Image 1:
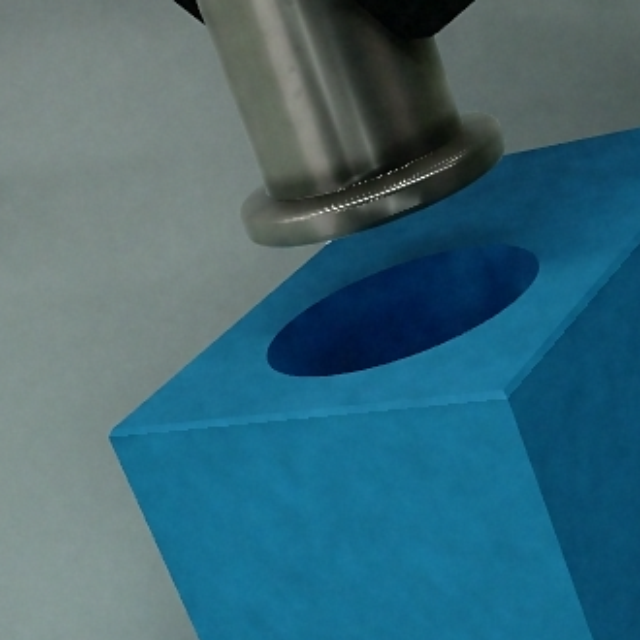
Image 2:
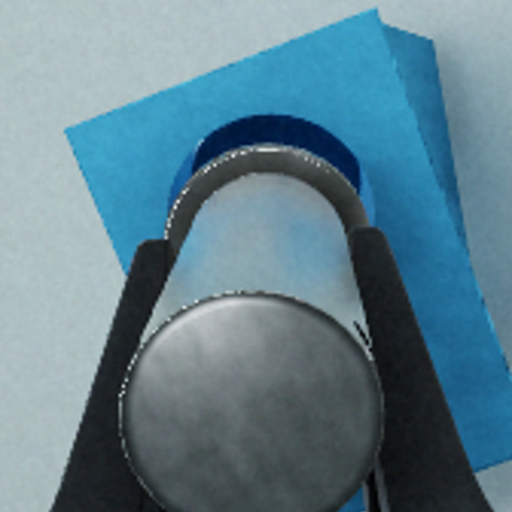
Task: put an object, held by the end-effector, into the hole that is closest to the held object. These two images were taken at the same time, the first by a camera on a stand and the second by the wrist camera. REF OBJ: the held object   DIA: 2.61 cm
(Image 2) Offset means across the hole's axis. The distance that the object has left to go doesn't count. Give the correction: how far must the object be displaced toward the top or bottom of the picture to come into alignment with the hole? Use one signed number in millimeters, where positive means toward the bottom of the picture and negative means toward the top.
-1.9 mm

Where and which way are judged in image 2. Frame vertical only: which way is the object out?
Toward the bottom

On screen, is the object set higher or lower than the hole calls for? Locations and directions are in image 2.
lower
